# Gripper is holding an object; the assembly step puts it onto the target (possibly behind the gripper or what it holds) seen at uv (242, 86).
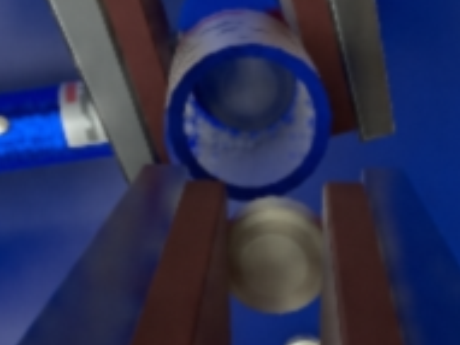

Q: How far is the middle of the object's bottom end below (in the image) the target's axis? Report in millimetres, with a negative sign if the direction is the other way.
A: 9.4
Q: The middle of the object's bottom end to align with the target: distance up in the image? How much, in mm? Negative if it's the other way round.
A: 9.4
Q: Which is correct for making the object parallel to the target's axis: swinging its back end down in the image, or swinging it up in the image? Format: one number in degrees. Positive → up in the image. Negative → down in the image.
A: -1
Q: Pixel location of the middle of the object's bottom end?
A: x=275, y=248
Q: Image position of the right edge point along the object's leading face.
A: x=331, y=248
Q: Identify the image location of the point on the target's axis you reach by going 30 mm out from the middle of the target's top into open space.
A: x=252, y=185
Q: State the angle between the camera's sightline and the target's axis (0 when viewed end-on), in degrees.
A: 12°
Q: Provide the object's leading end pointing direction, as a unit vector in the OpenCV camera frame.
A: [-0.04, -0.44, 0.90]
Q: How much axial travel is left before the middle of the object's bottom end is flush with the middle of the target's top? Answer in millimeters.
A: Can't tell exactly from nearly end-on: roughly 14 to 25 mm. A side view would help.
